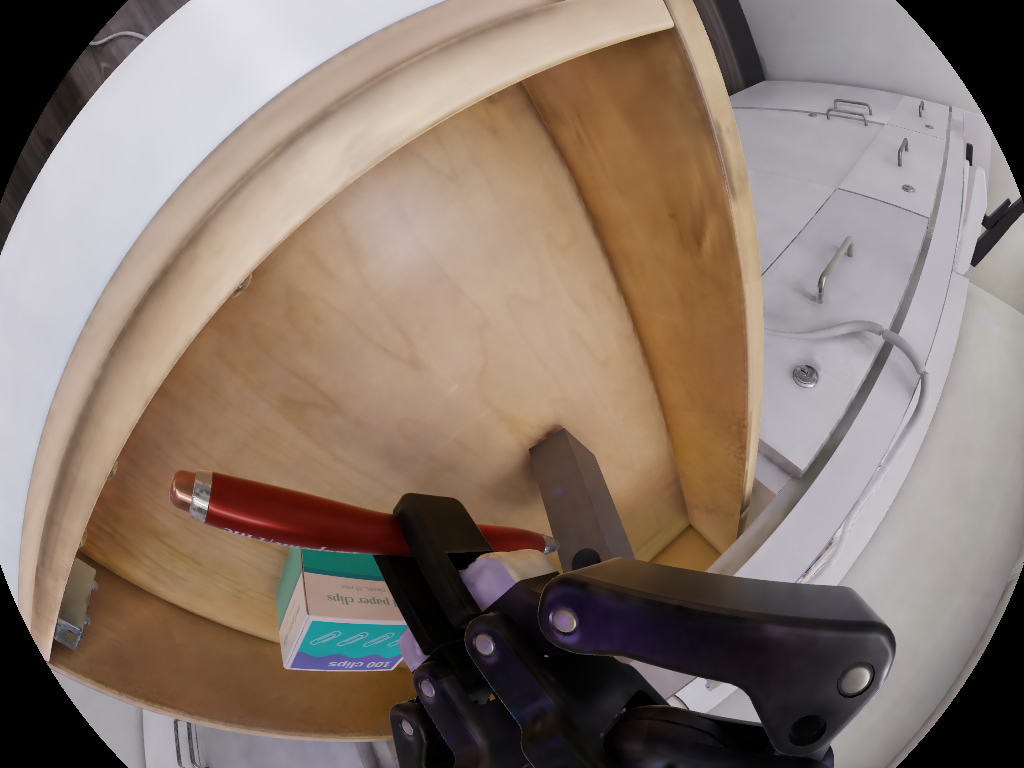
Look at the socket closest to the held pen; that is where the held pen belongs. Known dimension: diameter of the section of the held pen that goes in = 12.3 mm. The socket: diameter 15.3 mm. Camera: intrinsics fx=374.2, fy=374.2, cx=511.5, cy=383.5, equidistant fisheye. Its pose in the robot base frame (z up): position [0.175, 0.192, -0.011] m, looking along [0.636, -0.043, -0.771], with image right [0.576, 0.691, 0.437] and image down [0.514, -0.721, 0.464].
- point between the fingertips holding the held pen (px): [411, 520]
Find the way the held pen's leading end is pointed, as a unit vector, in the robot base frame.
[0.98, 0.14, -0.11]
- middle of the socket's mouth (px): [585, 563]
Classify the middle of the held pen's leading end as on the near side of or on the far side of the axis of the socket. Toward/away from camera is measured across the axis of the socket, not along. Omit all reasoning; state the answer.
far side
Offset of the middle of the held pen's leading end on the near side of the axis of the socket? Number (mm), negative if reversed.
-2.2
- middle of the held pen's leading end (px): [556, 545]
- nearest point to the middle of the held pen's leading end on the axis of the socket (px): [557, 554]
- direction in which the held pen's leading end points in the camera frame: [0.61, 0.35, 0.71]
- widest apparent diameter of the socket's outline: 32 px
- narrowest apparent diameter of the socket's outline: 28 px
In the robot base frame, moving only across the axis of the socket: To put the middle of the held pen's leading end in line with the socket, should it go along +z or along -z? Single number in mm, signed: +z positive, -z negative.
3.7
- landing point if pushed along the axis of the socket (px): [584, 555]
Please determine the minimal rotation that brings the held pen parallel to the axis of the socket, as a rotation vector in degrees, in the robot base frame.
[0, -6, -8]
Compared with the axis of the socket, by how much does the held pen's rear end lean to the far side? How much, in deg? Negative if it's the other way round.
-1
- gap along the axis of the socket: 27.8 mm
